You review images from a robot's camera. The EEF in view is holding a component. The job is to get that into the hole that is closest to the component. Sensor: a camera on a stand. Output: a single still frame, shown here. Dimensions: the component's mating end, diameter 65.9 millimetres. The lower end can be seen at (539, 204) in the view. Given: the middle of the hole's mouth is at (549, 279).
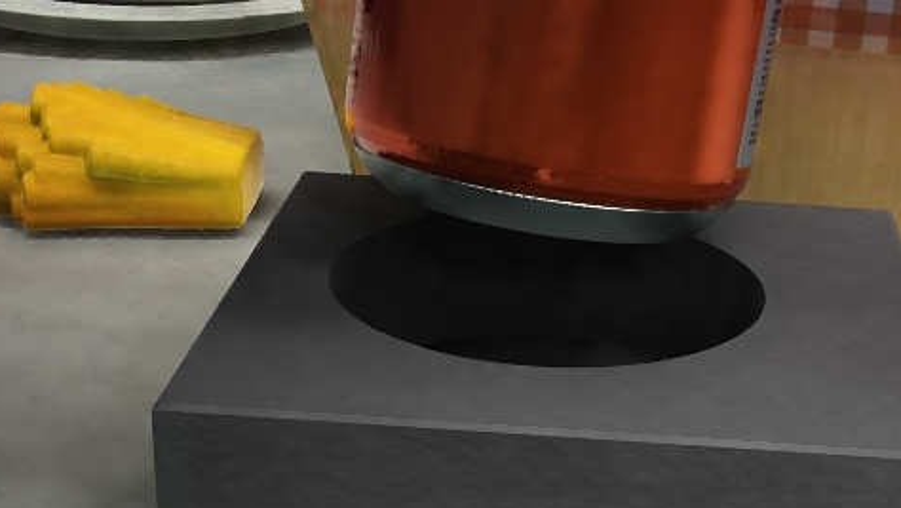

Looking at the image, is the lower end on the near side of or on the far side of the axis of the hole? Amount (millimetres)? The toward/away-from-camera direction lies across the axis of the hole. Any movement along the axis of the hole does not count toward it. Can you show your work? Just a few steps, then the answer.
Lower end at (539, 204), hole at (549, 279)
Gap along the axis ≈ 6.5 mm
Pushed straight in, it lands at (537, 242)
Its miss has a component of 37.2 px to the far side
Scale that way ≈ 2.16 px/mm
Offset = 37.2 / 2.16 = 17.2 mm
Answer: 17.2 mm to the far side
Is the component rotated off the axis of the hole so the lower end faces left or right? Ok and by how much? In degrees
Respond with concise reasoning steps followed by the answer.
Lower end at (539, 204)
30 mm back along its center line: (568, 18)
If it were straight, that would be at (547, 20)
The difference has a component of 20.5 px right
At about 6.37 px/mm, that's 20.5 / 6.37 = 3.2 mm
Its top leans asin(3.2 / 30) = 6° that way, so its lower end points left
Answer: 6° left
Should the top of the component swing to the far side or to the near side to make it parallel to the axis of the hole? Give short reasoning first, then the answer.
If it were straight, the component would be seen about 72° from end-on
It's seen about 80° from end-on
Its top leans 80 - 72 = 8° to the far side, so its lower end points to the near side
Answer: near side
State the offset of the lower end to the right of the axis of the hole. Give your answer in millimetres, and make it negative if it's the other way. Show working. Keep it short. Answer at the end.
Lower end at (539, 204), hole at (549, 279)
Gap along the axis ≈ 6.5 mm
Pushed straight in, it lands at (537, 242)
Its miss has a component of 12.8 px left
Scale that way ≈ 6.23 px/mm
Offset = 12.8 / 6.23 = 2.1 mm
Answer: -2.1
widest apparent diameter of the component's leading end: 335 px
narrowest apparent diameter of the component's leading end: 61 px
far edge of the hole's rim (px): (551, 210)
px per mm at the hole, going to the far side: 2.3
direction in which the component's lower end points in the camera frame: [-0.17, 0.94, 0.29]
